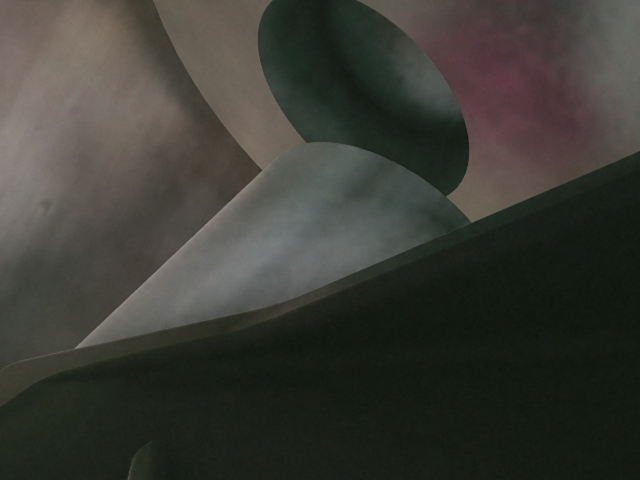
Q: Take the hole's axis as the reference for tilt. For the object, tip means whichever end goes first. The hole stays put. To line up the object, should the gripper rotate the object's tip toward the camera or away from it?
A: Rotate the tip 10° toward the camera.
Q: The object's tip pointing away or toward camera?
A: away
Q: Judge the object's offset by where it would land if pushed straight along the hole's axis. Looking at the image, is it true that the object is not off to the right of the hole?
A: No
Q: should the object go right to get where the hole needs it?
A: no
